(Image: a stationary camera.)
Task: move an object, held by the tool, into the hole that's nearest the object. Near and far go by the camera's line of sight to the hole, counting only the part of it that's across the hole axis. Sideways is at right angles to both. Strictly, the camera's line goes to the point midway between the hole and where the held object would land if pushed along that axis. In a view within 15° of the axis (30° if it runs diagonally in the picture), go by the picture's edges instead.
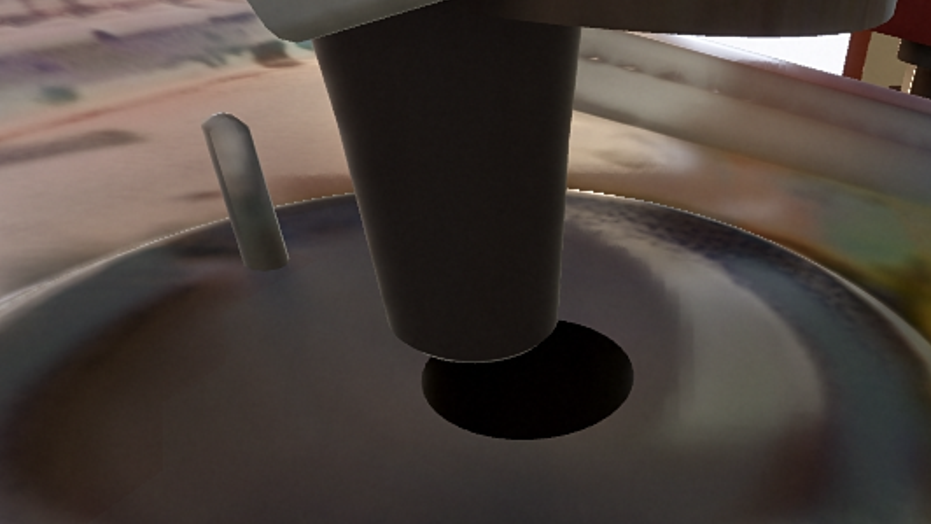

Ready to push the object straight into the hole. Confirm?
No. Shift the object 0.5 cm right and 0.2 cm farther from the camera. Then push it straight in.
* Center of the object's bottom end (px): [477, 321]
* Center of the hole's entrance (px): [532, 373]
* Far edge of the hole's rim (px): [526, 317]
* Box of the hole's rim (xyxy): [421, 318, 634, 440]
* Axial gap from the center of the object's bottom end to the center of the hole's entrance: 0.8 cm
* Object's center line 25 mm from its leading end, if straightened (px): [449, 48]
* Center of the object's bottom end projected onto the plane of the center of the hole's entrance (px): [484, 388]
